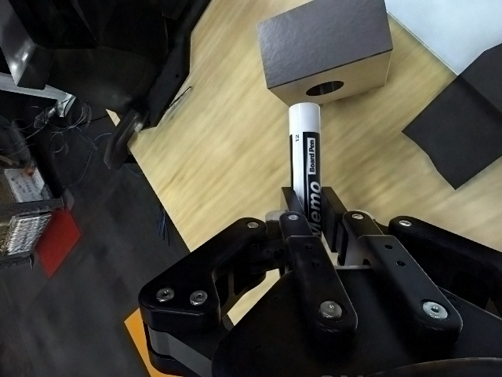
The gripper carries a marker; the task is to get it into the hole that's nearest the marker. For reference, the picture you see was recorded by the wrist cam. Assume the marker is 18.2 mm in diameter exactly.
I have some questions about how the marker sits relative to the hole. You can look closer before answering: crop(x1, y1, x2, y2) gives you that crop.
crop(180, 20, 390, 230)
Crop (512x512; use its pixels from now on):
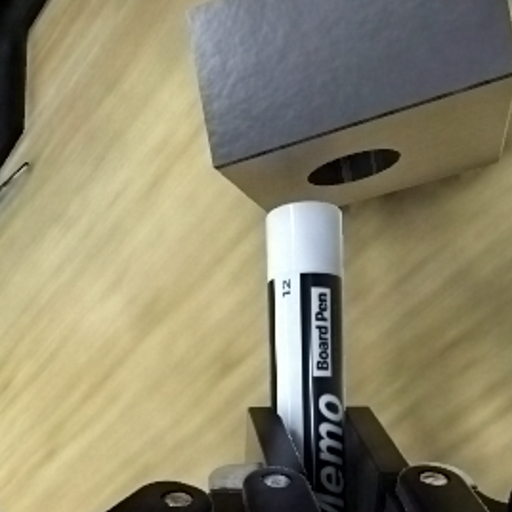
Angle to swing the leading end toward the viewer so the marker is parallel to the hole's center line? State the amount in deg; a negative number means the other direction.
+7.5
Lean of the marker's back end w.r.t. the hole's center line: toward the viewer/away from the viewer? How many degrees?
7.5° toward
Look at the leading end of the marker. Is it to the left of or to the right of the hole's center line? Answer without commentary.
Left
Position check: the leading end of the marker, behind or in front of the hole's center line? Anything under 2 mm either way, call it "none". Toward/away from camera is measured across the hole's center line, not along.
In front
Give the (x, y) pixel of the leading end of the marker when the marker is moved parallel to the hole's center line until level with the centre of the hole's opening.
(296, 176)
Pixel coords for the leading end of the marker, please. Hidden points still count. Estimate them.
(303, 214)
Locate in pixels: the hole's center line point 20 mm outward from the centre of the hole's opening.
(367, 247)
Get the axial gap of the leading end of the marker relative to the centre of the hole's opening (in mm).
9.6
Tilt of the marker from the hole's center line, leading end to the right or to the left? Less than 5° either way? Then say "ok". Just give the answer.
Right
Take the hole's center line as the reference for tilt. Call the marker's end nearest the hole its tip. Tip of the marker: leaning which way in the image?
Right
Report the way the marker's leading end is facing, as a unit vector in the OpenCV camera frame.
[0.00, -1.00, 0.10]
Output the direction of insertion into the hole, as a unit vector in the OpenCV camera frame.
[-0.17, -0.98, 0.01]
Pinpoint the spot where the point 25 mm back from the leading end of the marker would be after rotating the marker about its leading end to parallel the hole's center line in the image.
(321, 315)
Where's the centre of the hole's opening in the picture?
(353, 168)
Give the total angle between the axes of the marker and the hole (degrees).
11.1
